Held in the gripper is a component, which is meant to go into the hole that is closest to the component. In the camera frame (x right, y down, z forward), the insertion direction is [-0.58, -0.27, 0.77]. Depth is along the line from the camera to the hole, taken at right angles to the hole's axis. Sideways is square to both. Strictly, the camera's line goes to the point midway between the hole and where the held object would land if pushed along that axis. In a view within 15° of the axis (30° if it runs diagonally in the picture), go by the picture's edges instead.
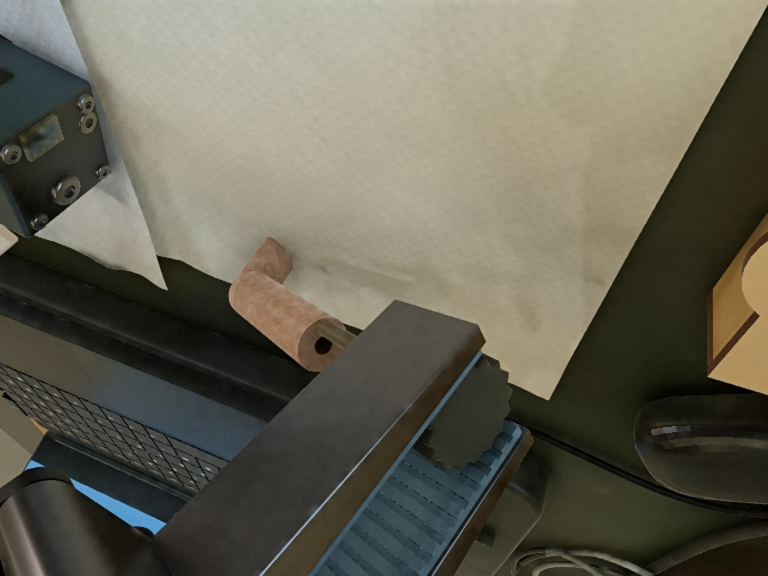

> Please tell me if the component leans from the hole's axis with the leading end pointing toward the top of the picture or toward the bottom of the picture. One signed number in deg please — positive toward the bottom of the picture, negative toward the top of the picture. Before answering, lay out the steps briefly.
Leading end at [323, 326]
50 mm back along its center line: [440, 396]
If it were straight, that would be at [435, 401]
The difference has a component of 6.5 px toward the top of the picture
At about 4.61 px/mm, that's 6.5 / 4.61 = 1.4 mm
Its back end leans asin(1.4 / 50) = 2° that way, so its leading end points toward the bottom of the picture
Answer: 2
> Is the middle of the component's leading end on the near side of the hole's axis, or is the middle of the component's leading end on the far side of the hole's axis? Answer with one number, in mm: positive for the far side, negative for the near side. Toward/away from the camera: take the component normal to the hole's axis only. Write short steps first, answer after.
Leading end at [323, 326], hole at [323, 345]
Gap along the axis ≈ 4.8 mm
Pushed straight in, it lands at [315, 321]
Its miss has a component of 20.3 px to the near side
Scale that way ≈ 2.7 px/mm
Offset = 20.3 / 2.7 = 7.5 mm
Answer: -7.5
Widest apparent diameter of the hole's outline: 20 px
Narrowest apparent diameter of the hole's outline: 15 px
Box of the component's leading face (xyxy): [316, 318, 330, 334]
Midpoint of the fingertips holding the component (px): [457, 382]
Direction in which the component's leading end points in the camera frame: [-0.60, -0.25, 0.76]
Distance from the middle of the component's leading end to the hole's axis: 8.7 mm
